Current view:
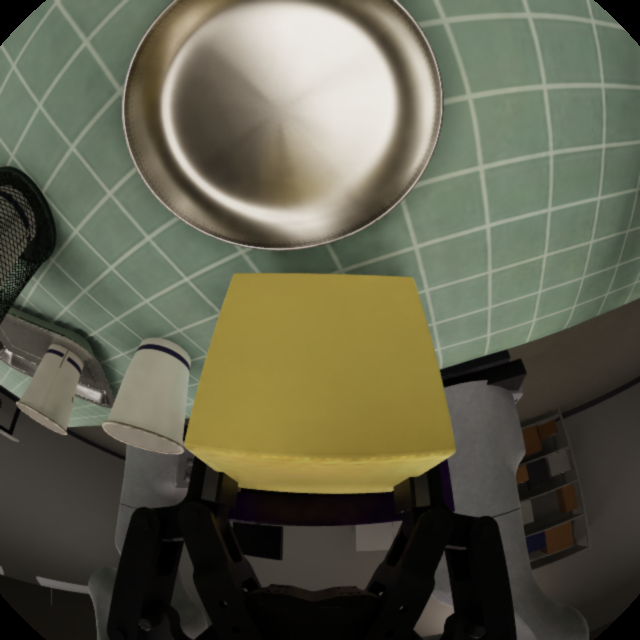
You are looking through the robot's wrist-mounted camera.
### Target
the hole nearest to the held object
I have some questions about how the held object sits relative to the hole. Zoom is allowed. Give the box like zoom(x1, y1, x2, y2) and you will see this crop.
zoom(180, 310, 430, 560)
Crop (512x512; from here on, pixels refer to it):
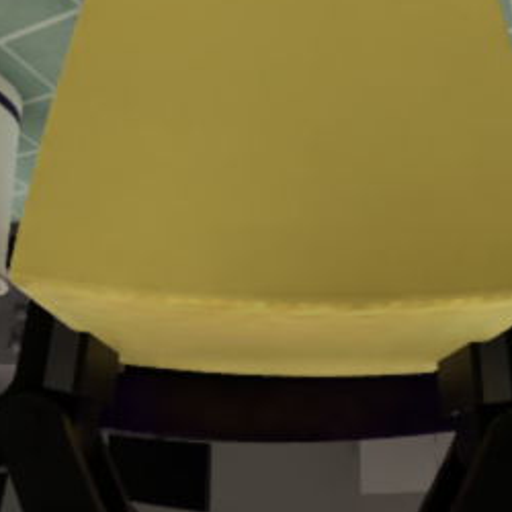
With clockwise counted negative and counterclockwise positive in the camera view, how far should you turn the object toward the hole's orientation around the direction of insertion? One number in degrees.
+2°
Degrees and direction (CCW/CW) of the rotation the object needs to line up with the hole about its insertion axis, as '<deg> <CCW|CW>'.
2 CCW
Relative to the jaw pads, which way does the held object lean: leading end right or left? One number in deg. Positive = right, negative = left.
0
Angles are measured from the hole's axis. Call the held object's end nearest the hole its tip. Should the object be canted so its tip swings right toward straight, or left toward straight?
Left
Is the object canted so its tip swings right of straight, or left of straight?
Right
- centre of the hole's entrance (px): (265, 249)
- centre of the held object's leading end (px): (280, 240)
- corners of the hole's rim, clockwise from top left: (139, 127), (390, 139), (413, 376), (111, 371)
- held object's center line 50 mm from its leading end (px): (287, 139)
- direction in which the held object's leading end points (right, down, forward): [-0.03, 0.66, 0.75]
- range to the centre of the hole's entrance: 15.7 cm
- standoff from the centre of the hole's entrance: 9.6 mm
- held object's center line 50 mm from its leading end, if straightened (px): (306, 143)
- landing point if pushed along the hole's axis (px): (277, 252)
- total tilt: 4°
